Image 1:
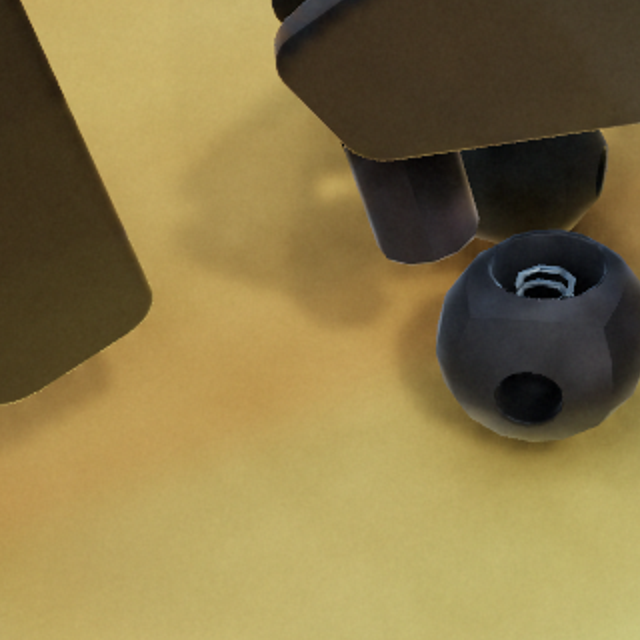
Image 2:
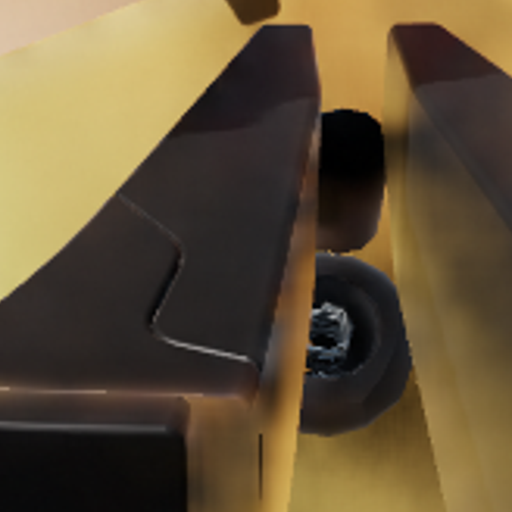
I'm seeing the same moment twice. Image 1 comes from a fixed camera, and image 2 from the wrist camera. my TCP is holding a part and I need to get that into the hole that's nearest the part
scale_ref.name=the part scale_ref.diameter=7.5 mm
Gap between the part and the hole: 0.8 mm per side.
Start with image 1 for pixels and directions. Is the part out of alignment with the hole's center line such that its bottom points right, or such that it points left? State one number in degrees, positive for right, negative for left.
13.0
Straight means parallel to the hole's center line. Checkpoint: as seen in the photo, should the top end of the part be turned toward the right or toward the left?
right
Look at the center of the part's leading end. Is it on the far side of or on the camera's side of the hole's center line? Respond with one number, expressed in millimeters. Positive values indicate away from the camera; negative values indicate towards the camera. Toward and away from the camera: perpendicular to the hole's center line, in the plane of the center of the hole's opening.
-0.5
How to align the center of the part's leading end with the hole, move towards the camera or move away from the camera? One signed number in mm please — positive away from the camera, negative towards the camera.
0.5
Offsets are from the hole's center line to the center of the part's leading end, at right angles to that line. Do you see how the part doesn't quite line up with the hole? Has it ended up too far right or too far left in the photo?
It's ended up too far left.
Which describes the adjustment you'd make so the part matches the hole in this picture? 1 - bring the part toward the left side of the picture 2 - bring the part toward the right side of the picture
2
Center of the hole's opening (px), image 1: (549, 264)
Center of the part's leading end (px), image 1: (430, 237)
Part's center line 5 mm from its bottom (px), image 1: (414, 186)
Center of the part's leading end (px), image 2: (337, 220)
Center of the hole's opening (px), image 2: (327, 326)
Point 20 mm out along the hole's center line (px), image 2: (338, 265)
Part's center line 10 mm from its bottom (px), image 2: (344, 159)
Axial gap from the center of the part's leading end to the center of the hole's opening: 3.3 mm
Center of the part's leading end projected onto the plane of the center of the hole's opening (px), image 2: (335, 231)
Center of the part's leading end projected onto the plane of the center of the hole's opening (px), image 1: (431, 271)
